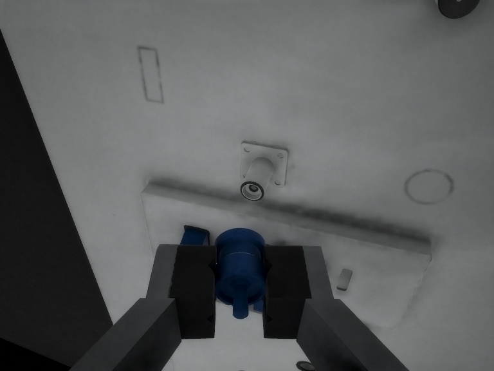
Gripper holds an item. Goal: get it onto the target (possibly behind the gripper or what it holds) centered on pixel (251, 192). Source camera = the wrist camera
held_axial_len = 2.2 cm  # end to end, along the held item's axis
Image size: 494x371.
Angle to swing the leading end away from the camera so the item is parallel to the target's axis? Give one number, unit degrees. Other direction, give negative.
-9
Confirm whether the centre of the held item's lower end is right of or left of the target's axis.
Right
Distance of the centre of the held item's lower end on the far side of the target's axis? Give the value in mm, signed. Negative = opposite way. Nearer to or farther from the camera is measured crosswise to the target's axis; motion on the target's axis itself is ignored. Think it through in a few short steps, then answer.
Leading end at [239, 246], target at [251, 192]
Gap along the axis ≈ 26.3 mm
Pushed straight on, it lands at [262, 188]
Its miss has a component of 7.3 px towards the camera
Scale that way ≈ 2.23 px/mm
Offset = 7.3 / 2.23 = 3.3 mm
So: -3.3
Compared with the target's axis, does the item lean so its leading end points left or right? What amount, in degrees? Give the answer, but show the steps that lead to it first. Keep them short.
Leading end at [239, 246]
20 mm back along its center line: [240, 306]
If it were straight, that would be at [215, 307]
The difference has a component of 22.1 px right
At about 4.24 px/mm, that's 22.1 / 4.24 = 5.2 mm
Its rear end leans asin(5.2 / 20) = 15° that way, so its leading end points left
So: Left, 15°
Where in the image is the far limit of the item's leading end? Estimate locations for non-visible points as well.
[233, 264]
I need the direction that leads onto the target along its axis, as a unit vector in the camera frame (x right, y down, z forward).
[0.27, -0.60, 0.75]
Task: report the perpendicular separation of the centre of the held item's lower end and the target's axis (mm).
4.4 mm
